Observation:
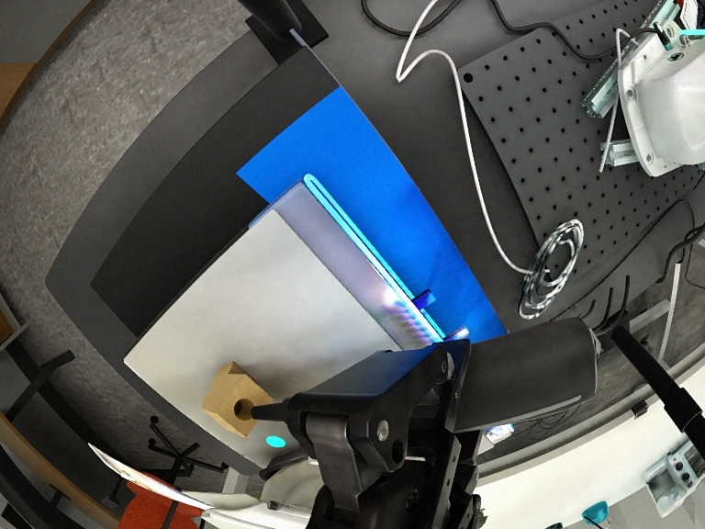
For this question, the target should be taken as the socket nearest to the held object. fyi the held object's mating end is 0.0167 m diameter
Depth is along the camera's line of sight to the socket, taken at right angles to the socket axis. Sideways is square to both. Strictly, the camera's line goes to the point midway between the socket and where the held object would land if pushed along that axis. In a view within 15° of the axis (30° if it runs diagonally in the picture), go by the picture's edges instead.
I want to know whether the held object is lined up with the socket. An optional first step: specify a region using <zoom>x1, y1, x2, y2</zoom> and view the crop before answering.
<zoom>200, 340, 300, 440</zoom>
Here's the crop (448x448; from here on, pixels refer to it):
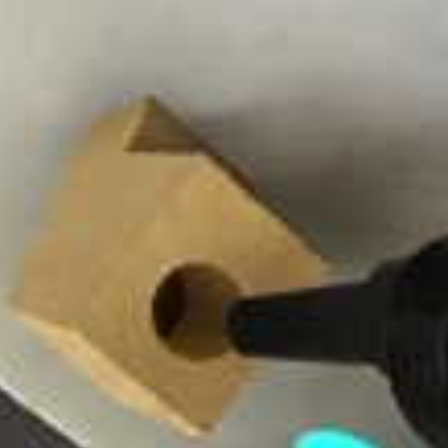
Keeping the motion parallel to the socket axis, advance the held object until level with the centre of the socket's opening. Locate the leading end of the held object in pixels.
(178, 310)
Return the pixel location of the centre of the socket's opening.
(199, 312)
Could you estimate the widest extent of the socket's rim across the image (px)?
100 px
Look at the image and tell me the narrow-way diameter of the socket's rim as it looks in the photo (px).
93 px
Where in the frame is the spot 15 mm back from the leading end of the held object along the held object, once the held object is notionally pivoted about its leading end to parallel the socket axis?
(290, 337)
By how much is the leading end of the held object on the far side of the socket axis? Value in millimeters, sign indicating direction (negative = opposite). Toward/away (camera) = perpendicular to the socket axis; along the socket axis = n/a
-4
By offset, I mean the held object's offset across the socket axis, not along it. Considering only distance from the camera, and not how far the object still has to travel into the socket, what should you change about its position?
Move it farther from the camera
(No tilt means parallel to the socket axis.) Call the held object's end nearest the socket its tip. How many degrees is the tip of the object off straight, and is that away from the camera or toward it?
23°, toward the camera
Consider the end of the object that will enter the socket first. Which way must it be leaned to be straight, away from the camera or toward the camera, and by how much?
Away from the camera, 23°
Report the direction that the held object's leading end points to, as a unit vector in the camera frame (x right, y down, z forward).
[-0.91, 0.26, 0.32]
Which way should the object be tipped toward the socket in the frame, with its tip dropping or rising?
rising
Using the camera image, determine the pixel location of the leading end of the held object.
(247, 327)
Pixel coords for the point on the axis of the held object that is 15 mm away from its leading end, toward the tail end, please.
(322, 325)
